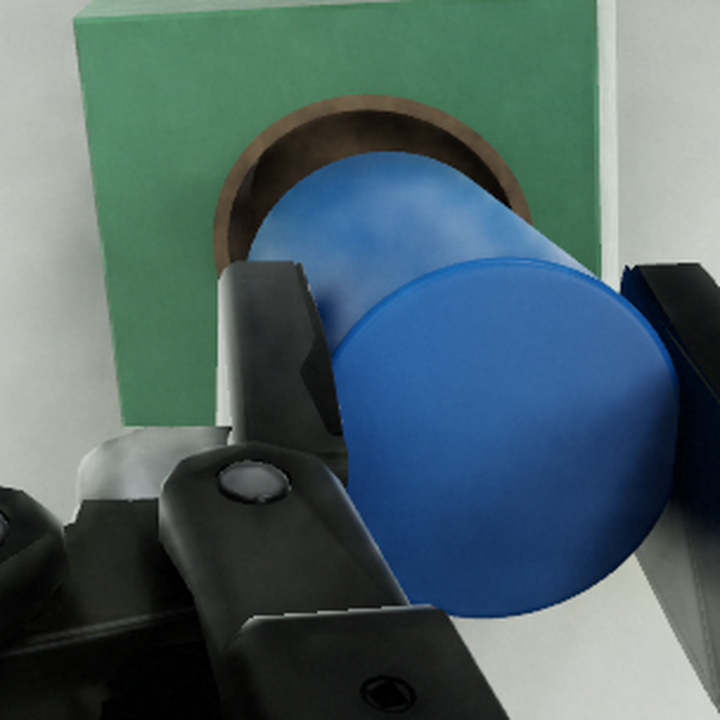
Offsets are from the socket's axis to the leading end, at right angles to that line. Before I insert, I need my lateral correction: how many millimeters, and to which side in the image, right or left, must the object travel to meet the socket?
3 mm, left
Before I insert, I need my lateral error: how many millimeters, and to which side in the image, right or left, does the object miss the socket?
3 mm, right
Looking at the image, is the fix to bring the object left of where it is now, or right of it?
The fix is to bring it left.
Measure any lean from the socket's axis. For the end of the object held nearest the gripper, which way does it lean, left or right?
right
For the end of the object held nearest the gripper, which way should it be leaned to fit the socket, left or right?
left
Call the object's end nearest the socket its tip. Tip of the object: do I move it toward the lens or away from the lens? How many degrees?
Toward the lens, 16°
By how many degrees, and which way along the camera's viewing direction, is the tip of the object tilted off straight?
16° away from the camera
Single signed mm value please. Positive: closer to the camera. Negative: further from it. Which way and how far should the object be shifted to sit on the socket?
-2
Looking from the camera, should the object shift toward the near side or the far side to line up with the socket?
Far side
